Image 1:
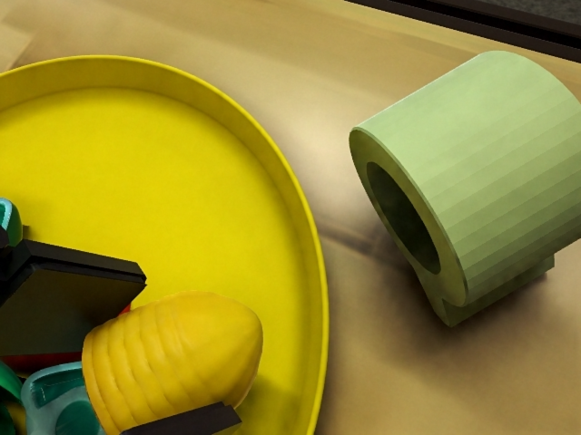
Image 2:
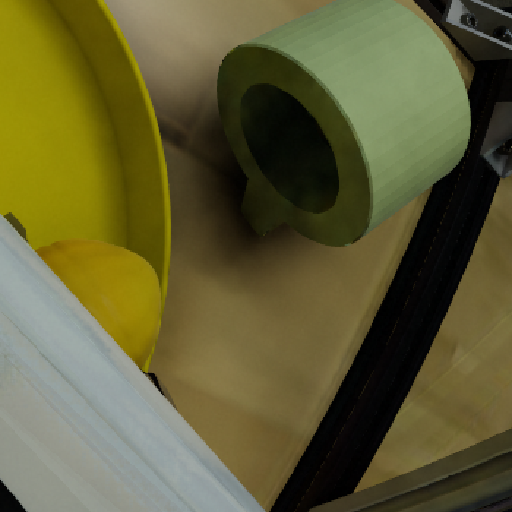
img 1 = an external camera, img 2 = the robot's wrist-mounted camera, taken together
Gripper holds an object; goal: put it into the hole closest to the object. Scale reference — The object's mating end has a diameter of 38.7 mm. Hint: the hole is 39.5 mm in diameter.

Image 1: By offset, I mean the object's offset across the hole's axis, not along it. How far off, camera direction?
7.2 mm too close to the camera.
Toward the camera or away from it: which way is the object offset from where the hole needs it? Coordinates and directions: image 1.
Toward
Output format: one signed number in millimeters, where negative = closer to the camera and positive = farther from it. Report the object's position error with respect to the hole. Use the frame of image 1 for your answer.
-7.2
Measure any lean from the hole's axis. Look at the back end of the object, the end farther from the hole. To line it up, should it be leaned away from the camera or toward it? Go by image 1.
Away
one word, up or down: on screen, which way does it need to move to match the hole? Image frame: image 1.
up
